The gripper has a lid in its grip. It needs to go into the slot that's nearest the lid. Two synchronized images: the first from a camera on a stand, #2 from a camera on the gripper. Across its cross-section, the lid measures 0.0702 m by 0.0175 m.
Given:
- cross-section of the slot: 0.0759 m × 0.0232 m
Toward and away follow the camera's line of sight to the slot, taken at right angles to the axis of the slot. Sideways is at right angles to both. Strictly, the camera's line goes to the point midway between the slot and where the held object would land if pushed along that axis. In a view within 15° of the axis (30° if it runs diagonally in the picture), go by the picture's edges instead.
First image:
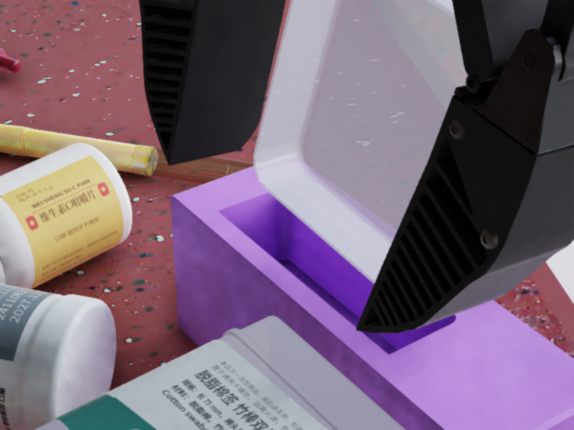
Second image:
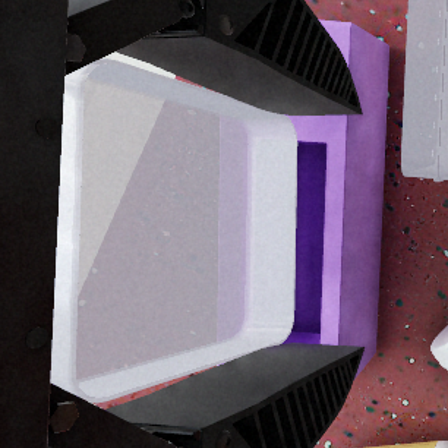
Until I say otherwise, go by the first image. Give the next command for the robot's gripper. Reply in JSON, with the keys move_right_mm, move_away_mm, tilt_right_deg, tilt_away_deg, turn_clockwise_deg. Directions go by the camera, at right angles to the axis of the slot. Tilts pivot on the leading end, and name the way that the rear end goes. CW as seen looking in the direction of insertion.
{"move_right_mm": -6.5, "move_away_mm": 7.2, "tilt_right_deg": -13, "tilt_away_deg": 0, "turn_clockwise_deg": 5}
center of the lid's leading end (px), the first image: (358, 241)
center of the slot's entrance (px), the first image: (332, 262)
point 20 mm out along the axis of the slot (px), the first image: (333, 198)
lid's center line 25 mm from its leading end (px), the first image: (383, 160)
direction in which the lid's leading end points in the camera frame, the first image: [-0.22, 0.80, 0.56]
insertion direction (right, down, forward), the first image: [0.00, 0.83, 0.56]
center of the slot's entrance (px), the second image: (289, 251)
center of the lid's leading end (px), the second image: (271, 228)
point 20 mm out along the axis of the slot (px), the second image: (260, 264)
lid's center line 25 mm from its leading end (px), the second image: (214, 228)
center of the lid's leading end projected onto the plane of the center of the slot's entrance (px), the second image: (287, 223)
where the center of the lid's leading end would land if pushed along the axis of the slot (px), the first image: (356, 279)
